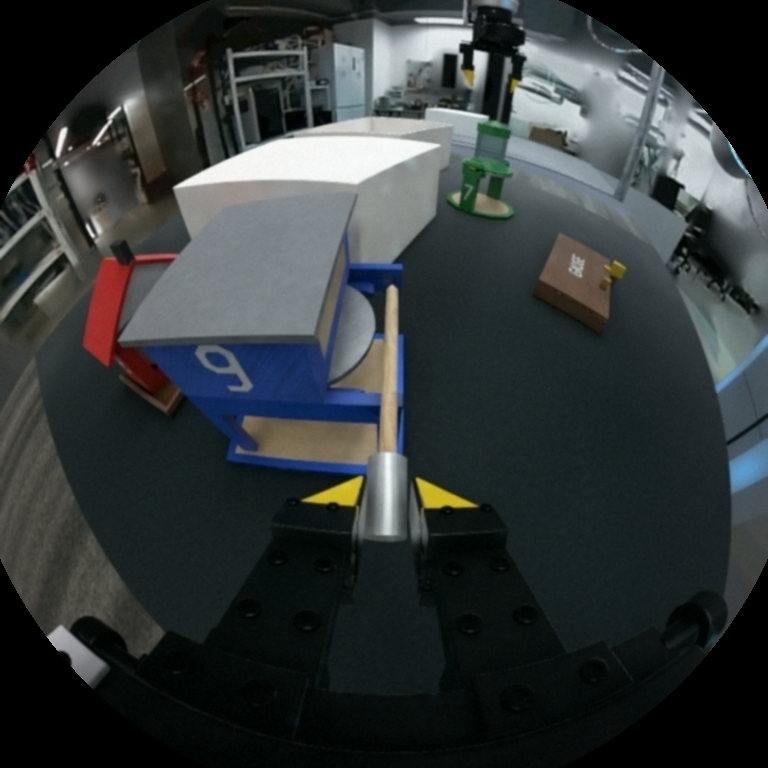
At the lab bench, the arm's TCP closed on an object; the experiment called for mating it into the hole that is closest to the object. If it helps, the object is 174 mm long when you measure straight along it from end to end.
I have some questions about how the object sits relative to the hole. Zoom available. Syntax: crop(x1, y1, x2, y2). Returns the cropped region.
crop(340, 230, 440, 330)
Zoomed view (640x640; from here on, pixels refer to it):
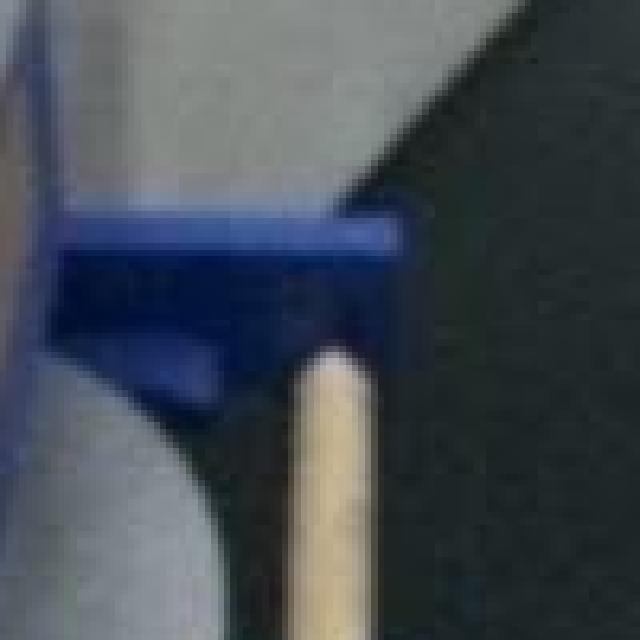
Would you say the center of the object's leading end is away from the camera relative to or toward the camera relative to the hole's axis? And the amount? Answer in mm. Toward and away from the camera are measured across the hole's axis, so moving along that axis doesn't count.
4.4 mm toward
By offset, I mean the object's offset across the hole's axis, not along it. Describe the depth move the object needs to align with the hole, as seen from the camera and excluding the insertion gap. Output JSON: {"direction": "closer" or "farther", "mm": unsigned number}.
{"direction": "farther", "mm": 4.4}
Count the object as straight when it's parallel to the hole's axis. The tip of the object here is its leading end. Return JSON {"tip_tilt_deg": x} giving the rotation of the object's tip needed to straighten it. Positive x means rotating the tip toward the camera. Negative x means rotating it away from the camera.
{"tip_tilt_deg": 7}
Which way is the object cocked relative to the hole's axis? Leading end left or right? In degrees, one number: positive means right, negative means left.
0
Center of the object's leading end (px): (334, 363)
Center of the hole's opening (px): (310, 321)
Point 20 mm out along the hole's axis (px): (305, 422)
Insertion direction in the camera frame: [0.04, -0.85, 0.53]
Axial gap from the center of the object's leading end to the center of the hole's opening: 13.9 mm
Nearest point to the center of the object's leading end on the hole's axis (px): (306, 390)
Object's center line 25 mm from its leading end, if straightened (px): (330, 504)
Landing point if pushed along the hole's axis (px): (336, 295)
